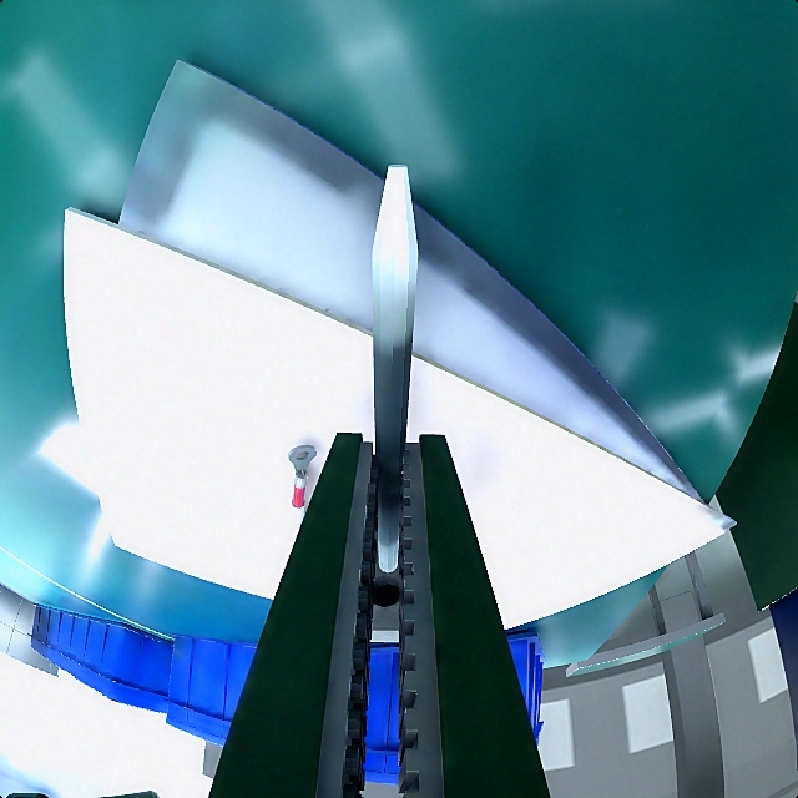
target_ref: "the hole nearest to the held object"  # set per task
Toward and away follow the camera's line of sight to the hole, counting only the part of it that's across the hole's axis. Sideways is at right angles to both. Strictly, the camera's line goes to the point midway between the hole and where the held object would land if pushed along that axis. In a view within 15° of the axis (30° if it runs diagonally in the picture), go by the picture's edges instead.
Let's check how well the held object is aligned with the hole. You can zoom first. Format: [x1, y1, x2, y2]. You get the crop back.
[330, 510, 460, 640]
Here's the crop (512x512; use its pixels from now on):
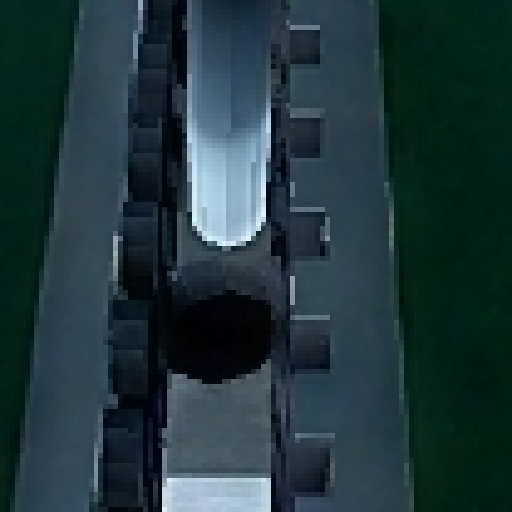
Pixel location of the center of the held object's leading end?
(227,218)
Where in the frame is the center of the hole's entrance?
(215,319)
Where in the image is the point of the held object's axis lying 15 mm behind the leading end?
(229,137)
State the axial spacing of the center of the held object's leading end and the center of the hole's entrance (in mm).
15
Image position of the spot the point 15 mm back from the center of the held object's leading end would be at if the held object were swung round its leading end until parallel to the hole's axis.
(200,140)
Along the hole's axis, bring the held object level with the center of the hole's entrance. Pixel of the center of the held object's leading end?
(248,279)
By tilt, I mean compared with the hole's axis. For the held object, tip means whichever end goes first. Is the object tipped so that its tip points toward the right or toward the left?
Its tip points toward the left.
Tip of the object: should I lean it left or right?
Right.
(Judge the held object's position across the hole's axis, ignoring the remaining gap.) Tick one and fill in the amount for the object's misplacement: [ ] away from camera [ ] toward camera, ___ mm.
Away from camera, 2 mm
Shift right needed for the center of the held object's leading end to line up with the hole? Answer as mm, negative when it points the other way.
-4
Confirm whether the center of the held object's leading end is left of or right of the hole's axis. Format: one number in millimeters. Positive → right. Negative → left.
+4
